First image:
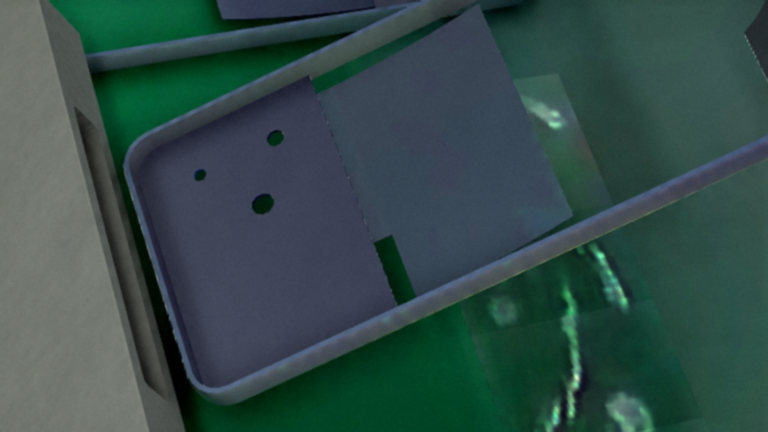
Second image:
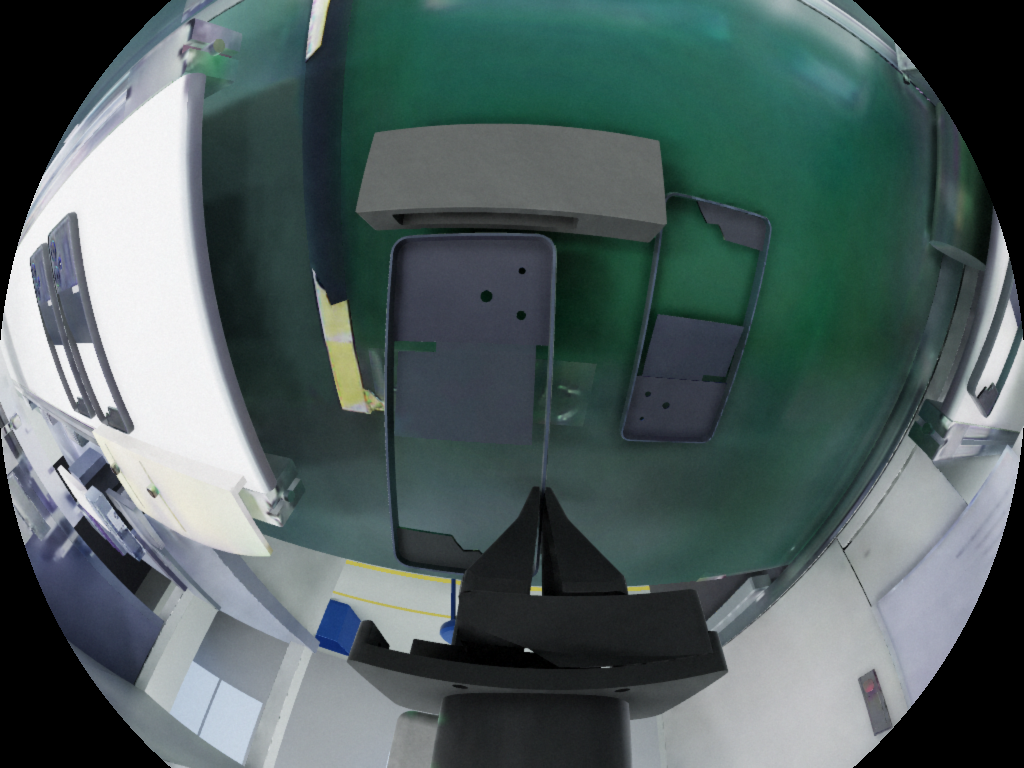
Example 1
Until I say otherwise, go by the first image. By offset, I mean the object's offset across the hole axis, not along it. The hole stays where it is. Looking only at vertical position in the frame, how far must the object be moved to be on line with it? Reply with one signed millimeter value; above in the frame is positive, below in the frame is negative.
+10 mm
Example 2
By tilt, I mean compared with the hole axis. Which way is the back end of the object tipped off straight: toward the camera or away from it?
The back end is tipped away from the camera.
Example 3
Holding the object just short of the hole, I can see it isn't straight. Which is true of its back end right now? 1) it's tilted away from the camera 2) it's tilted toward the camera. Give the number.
1
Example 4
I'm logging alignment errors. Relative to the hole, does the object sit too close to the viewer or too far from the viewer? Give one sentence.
It sits too far from the viewer.
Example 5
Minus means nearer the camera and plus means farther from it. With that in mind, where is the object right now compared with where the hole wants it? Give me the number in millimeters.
+4 mm
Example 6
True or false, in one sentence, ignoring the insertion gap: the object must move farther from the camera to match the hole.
False, it must not move farther from the camera.
